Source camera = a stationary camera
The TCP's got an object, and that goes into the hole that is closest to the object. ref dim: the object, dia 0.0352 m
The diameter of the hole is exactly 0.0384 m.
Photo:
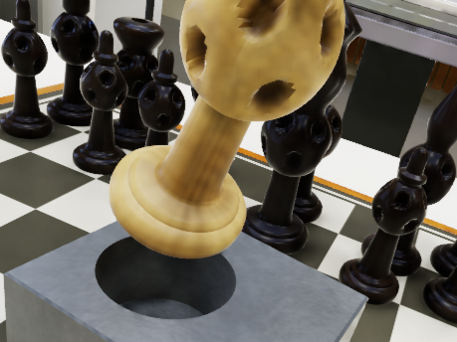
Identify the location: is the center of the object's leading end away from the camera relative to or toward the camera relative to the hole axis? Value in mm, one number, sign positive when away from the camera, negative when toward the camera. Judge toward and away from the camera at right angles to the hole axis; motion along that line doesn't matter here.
2

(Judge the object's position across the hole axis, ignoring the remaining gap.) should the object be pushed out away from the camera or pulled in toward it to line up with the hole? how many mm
pulled in toward the camera, 2 mm

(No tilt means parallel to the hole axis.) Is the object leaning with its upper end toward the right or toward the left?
Its upper end is leaning toward the right.

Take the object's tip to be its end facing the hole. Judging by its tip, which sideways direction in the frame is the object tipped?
Left

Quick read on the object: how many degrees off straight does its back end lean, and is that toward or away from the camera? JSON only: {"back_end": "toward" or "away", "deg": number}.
{"back_end": "toward", "deg": 15.2}

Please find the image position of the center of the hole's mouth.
(168, 271)

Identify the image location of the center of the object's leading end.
(176, 206)

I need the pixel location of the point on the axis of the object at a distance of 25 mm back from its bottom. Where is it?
(208, 135)

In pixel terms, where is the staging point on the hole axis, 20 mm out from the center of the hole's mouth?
(178, 211)

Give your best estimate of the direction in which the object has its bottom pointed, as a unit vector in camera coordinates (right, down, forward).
[-0.44, 0.61, 0.66]

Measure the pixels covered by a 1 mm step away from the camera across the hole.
2.2

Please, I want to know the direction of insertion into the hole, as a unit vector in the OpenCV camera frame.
[-0.25, 0.82, 0.51]

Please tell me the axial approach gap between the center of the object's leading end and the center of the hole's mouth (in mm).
20 mm

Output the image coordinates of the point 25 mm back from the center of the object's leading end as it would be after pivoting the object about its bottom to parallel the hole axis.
(191, 116)

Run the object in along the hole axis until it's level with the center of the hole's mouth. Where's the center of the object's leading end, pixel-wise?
(167, 267)

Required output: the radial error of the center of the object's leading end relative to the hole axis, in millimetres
2 mm
